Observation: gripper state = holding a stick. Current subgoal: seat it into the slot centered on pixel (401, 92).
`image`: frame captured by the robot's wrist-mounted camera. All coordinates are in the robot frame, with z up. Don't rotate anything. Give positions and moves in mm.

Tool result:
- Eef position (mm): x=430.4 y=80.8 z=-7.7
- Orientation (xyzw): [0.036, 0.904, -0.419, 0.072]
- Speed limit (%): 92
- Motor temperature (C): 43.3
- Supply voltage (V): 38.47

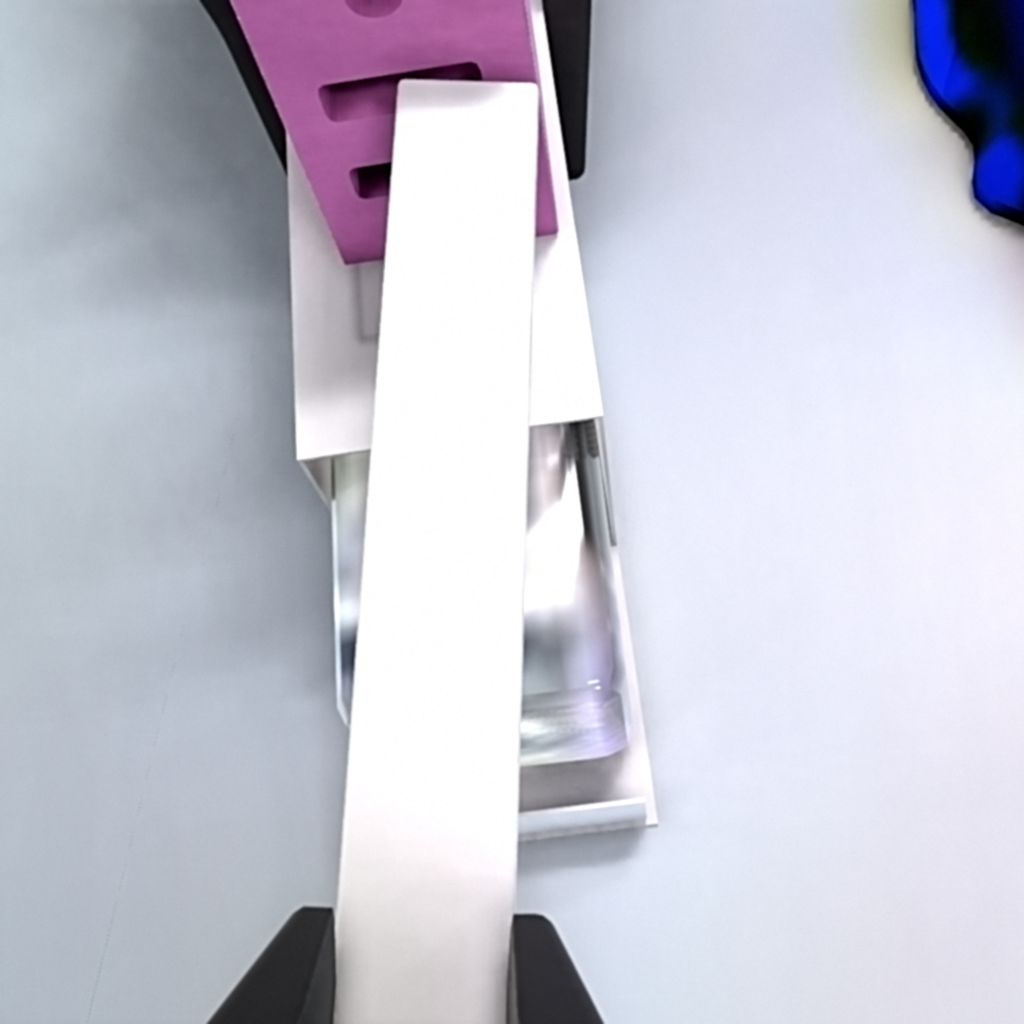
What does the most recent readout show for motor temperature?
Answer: 43.3 C

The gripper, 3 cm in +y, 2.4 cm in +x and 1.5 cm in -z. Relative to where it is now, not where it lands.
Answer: x=24.0 y=30.0 z=-15.0
